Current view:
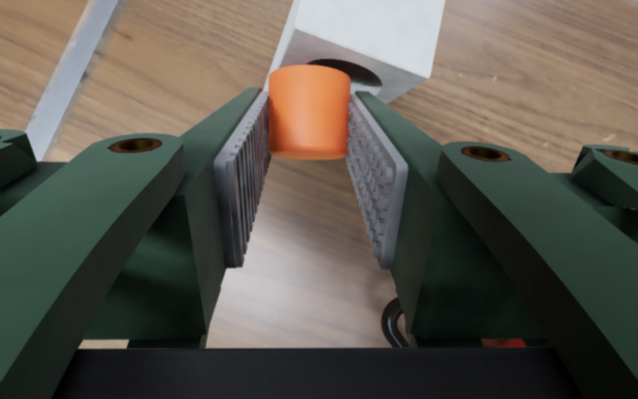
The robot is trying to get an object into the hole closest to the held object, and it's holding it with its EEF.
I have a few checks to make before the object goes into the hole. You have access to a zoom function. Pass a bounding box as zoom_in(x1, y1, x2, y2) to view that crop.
zoom_in(120, 0, 400, 280)
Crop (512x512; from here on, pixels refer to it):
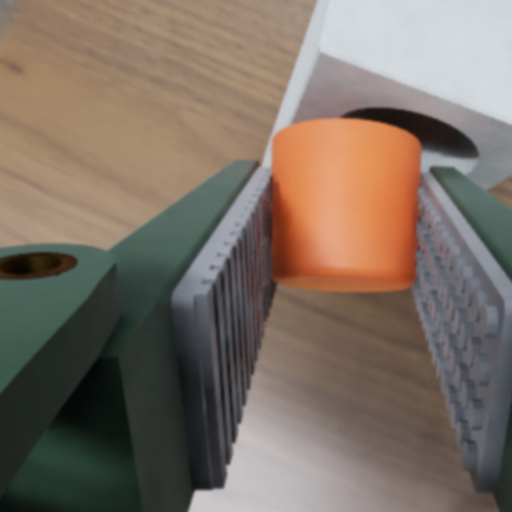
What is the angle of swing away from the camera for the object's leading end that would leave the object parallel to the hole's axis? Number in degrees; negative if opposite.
+5
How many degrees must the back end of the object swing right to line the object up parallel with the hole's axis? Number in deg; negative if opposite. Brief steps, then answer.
Leading end at [346, 146]
20 mm back along its center line: [343, 255]
If it were straight, that would be at [323, 251]
The difference has a component of 21.0 px right
At about 5.48 px/mm, that's 21.0 / 5.48 = 3.8 mm
Its back end leans asin(3.8 / 20) = 11° that way, so its leading end points left
Final answer: -11
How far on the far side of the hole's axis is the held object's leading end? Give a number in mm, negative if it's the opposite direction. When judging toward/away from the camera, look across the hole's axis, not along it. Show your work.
Leading end at [346, 146], hole at [404, 147]
Gap along the axis ≈ 3.0 mm
Pushed straight in, it lands at [350, 131]
Its miss has a component of 2.9 px closer to the camera
Scale that way ≈ 2.37 px/mm
Offset = 2.9 / 2.37 = 1.2 mm
Final answer: -1.2
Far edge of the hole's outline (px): [395, 175]
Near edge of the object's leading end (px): [350, 117]
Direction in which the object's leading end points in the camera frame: [0.03, -1.00, -0.01]
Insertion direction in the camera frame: [0.21, -0.97, 0.08]
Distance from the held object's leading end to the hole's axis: 10.6 mm
